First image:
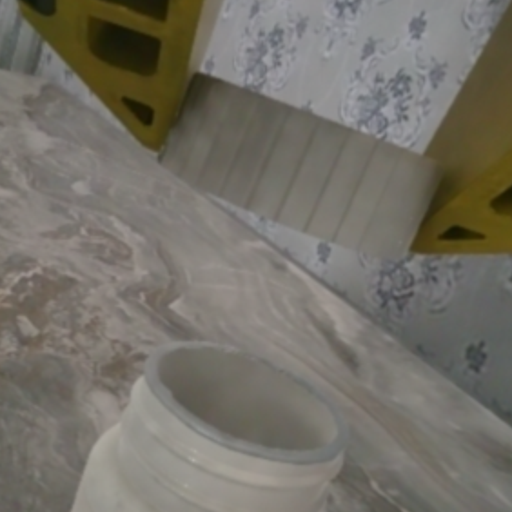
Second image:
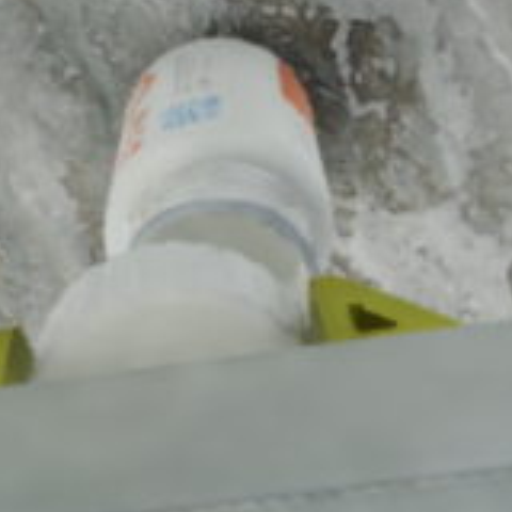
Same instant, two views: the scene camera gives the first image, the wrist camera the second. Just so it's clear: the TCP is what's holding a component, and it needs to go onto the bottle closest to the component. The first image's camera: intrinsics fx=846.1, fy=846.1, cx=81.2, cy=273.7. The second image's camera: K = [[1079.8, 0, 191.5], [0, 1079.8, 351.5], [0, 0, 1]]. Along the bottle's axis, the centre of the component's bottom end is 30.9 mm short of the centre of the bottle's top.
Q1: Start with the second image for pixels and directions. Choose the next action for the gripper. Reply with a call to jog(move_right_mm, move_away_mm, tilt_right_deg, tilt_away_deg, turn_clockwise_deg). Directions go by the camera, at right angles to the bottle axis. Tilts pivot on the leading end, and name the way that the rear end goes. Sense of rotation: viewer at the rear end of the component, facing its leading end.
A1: jog(6.4, 3.7, -2, 7, 0)
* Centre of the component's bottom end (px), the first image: x=277, y=206
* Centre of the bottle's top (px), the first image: x=246, y=393
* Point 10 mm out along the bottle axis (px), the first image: x=267, y=342
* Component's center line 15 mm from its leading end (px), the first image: x=316, y=117
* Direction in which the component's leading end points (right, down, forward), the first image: [-0.34, 0.90, 0.26]
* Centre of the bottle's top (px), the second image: x=219, y=292
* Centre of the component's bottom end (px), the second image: x=177, y=374
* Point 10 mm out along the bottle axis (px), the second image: x=219, y=322
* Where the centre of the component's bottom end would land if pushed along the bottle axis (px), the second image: x=182, y=272
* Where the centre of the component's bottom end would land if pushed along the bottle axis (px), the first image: x=215, y=370
